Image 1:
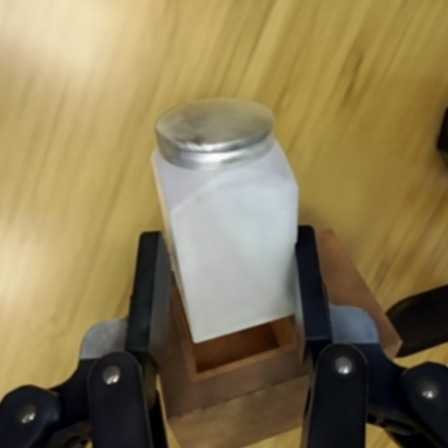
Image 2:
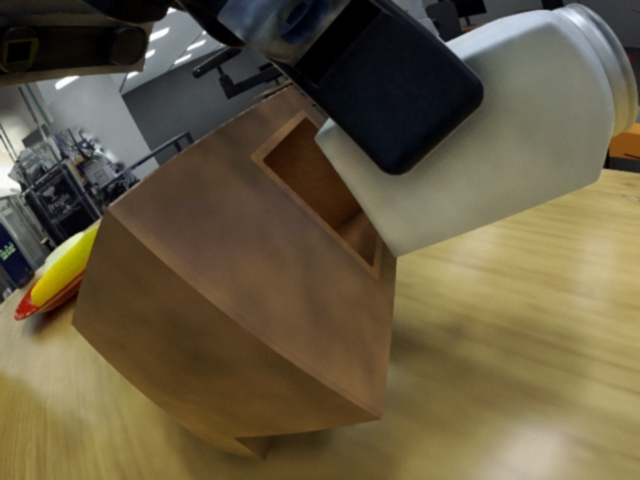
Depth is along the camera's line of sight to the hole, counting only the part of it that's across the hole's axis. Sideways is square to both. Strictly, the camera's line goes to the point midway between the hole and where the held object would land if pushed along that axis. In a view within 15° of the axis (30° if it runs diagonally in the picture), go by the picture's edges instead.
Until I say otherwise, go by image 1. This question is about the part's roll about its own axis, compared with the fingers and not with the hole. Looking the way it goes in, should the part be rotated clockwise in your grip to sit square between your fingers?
Yes
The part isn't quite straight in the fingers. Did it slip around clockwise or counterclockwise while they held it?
It slipped around counterclockwise, 17 degrees.
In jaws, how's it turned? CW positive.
-17°
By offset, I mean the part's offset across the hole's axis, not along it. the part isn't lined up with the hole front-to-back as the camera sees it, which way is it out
back, away from the camera
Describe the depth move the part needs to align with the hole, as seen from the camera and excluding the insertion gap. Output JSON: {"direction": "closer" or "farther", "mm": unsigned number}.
{"direction": "closer", "mm": 2.5}
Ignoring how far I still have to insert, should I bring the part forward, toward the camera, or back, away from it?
I should bring it forward.
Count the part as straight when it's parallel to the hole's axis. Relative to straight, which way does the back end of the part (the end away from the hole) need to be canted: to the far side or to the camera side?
Camera side
